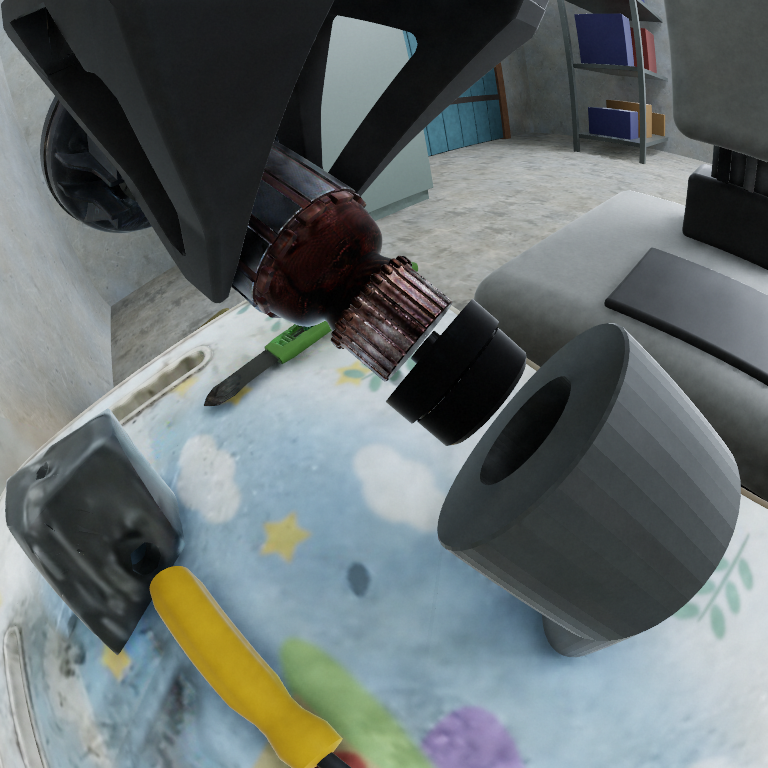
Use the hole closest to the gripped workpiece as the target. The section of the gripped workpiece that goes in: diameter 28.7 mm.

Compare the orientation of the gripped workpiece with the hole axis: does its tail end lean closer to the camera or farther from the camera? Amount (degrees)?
closer, 1°
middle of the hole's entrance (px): [523, 429]
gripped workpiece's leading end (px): [488, 401]
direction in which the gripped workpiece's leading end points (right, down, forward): [0.76, 0.65, -0.05]
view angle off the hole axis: 73°
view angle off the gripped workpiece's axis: 79°
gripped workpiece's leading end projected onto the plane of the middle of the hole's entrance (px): [523, 430]
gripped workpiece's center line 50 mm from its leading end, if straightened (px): [312, 265]
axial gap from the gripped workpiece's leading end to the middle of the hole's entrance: 10.1 mm
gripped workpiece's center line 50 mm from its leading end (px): [316, 258]
